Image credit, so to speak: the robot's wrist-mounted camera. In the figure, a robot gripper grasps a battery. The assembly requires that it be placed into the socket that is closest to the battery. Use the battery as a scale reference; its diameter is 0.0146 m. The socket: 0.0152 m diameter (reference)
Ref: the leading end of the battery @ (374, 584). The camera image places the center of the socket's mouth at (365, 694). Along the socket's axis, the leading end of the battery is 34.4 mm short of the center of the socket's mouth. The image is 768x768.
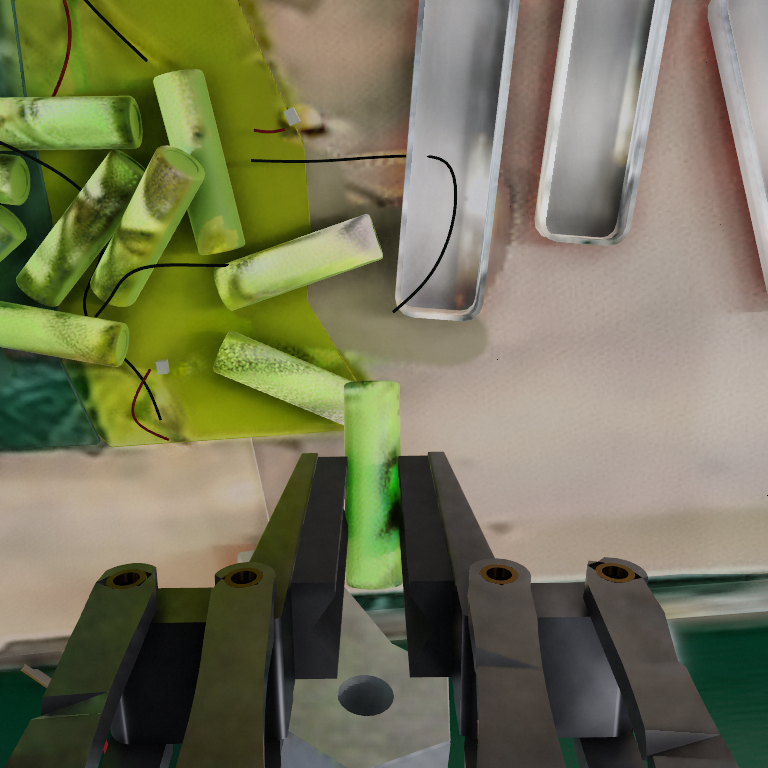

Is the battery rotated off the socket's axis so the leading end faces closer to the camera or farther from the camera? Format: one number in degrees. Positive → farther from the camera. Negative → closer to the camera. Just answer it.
-23
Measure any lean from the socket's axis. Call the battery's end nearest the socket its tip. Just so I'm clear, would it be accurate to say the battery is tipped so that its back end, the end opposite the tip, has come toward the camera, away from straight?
No
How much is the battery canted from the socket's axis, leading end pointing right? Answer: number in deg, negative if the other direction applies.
5
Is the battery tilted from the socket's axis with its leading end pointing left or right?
right
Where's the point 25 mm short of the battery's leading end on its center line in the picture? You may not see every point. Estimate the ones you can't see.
(373, 486)
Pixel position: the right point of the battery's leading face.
(403, 584)
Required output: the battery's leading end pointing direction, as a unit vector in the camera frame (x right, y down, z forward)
[0.02, 1.00, -0.09]
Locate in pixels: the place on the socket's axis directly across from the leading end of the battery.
(373, 585)
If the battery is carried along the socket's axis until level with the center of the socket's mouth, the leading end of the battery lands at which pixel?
(366, 694)
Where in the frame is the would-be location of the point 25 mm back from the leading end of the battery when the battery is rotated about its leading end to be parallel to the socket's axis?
(381, 496)
